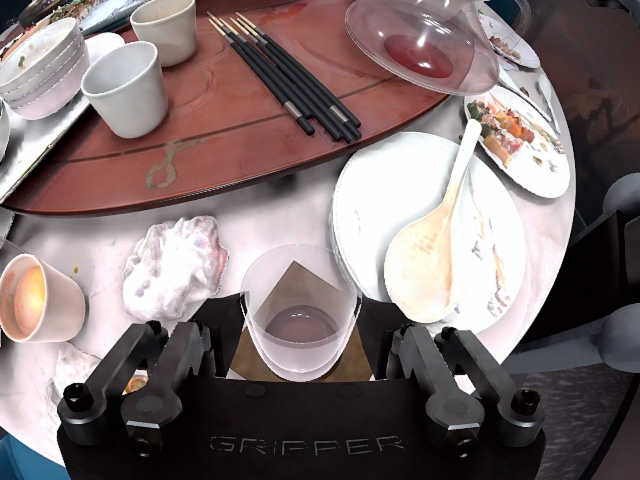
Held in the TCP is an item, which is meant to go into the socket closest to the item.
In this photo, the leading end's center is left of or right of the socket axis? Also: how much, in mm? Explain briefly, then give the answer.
Leading end at (299, 345), socket at (303, 345)
Gap along the axis ≈ 10.3 mm
Pushed straight in, it lands at (298, 345)
Its miss has a component of 4.0 px left
Scale that way ≈ 1.49 px/mm
Offset = 4.0 / 1.49 = 2.7 mm
=> left, 2.7 mm
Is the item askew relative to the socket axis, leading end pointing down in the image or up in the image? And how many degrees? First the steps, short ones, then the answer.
Leading end at (299, 345)
50 mm back along its center line: (300, 309)
If it were straight, that would be at (306, 345)
The difference has a component of 36.9 px up in the image
At about 2.04 px/mm, that's 36.9 / 2.04 = 18.1 mm
Its rear end leans asin(18.1 / 50) = 21° that way, so its leading end points down in the image
=> down, 21 deg
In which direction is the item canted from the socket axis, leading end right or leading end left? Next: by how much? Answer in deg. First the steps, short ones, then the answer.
Leading end at (299, 345)
50 mm back along its center line: (300, 309)
If it were straight, that would be at (306, 345)
The difference has a component of 5.3 px left
At about 2.07 px/mm, that's 5.3 / 2.07 = 2.6 mm
Its rear end leans asin(2.6 / 50) = 3° that way, so its leading end points right
=> right, 3 deg
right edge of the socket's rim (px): (343, 345)
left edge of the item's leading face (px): (261, 345)
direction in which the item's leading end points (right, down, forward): [-0.07, 0.66, 0.75]
